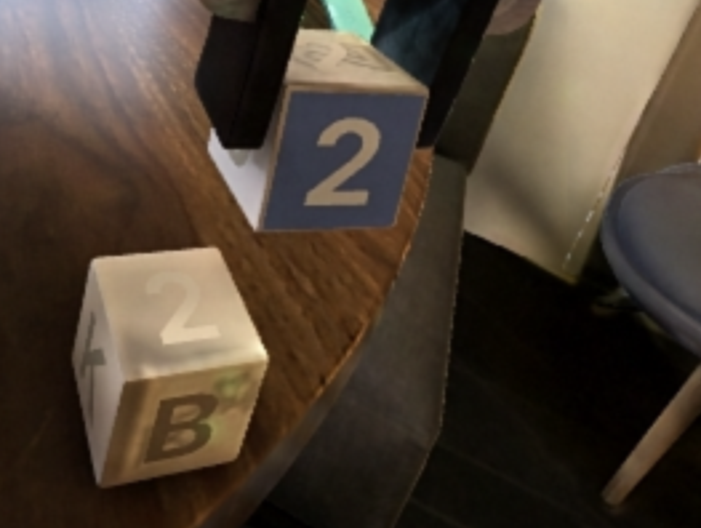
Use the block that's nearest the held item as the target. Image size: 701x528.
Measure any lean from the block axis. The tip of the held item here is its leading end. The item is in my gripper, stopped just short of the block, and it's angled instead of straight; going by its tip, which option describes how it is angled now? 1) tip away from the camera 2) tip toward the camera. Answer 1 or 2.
2

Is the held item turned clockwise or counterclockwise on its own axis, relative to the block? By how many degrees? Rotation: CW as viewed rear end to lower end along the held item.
4° clockwise

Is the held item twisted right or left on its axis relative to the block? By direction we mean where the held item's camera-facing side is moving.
left

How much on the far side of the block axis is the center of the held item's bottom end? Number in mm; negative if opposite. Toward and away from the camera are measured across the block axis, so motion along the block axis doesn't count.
14.7

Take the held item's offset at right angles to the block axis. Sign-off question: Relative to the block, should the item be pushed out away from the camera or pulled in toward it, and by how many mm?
In toward the camera, 14.7 mm

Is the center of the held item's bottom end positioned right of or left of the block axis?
right

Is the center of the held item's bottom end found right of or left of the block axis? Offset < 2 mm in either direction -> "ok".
right

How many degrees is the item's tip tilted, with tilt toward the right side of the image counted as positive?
4°

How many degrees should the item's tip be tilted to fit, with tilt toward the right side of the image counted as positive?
-4°

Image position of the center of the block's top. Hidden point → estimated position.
(176, 304)

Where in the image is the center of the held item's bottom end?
(295, 188)

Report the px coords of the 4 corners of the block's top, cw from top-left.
(90, 255), (218, 244), (272, 359), (123, 382)

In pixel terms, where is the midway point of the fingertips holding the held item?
(309, 120)

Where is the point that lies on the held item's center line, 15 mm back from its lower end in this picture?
(309, 121)

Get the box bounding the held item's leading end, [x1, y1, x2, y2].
[205, 150, 397, 236]

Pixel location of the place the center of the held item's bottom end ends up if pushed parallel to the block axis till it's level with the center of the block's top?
(266, 280)

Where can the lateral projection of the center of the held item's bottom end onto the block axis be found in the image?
(202, 206)

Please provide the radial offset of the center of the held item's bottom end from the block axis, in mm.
22.0
